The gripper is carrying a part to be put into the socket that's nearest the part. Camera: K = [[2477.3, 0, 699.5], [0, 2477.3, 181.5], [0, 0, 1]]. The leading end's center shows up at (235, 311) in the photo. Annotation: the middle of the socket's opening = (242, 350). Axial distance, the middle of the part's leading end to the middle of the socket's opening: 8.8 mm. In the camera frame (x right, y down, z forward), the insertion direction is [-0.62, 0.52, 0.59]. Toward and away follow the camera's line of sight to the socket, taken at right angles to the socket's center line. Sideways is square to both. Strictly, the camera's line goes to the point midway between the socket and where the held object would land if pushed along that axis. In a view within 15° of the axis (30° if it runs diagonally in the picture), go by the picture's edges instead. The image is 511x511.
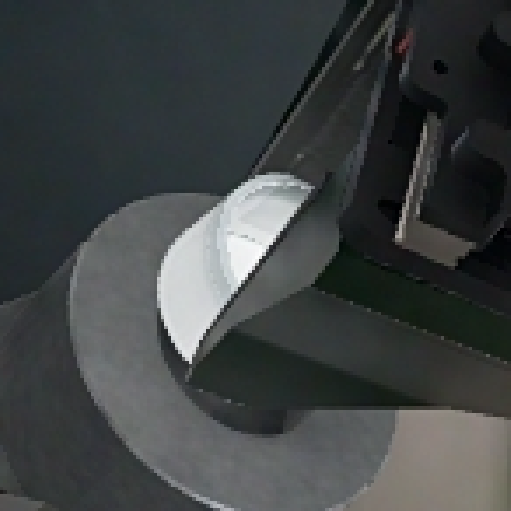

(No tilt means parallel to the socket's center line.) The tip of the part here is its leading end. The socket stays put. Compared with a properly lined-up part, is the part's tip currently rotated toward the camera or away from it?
The tip is rotated 4° away from the camera.
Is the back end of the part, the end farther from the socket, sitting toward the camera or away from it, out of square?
Toward the camera
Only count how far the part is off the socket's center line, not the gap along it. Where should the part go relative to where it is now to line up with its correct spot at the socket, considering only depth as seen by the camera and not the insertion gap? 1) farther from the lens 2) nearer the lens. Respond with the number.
1
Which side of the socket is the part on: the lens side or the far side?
the lens side
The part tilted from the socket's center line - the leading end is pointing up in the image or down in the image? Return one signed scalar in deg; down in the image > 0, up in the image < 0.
-5
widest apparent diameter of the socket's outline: 190 px
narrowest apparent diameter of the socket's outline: 138 px
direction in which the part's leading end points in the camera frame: [-0.64, 0.43, 0.64]
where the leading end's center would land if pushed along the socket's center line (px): (209, 336)
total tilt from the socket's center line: 6°
